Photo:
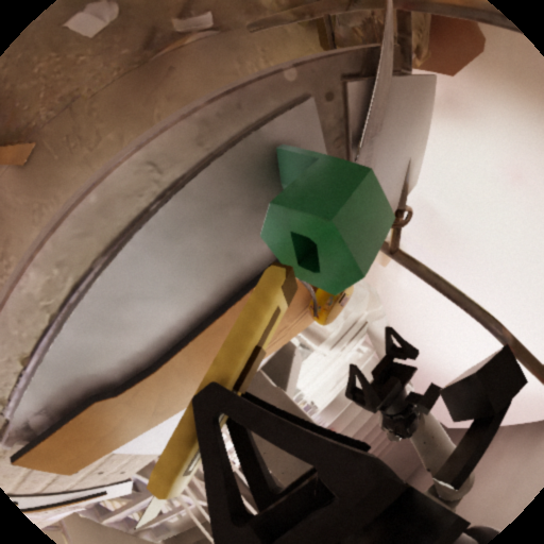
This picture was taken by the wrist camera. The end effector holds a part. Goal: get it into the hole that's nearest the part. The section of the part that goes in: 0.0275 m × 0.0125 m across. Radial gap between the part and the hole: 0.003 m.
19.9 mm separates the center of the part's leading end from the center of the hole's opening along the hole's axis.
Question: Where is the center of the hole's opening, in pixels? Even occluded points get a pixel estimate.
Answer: (306, 254)
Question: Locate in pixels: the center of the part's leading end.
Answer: (286, 275)
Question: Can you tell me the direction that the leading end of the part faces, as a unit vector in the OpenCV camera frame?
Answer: [0.44, -0.77, 0.46]
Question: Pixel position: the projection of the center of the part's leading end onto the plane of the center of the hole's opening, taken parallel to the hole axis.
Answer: (304, 253)
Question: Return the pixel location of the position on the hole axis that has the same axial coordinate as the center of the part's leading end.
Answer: (288, 276)
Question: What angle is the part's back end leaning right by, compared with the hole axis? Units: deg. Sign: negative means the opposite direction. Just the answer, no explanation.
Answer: 9
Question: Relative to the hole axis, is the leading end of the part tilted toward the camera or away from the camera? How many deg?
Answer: Away, 5°
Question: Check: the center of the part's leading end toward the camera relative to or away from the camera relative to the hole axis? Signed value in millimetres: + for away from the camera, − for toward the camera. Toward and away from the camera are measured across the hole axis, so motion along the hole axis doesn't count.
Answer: 0.5
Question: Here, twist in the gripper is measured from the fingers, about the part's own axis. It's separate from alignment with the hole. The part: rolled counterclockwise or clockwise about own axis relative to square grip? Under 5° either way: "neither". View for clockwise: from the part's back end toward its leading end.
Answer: neither
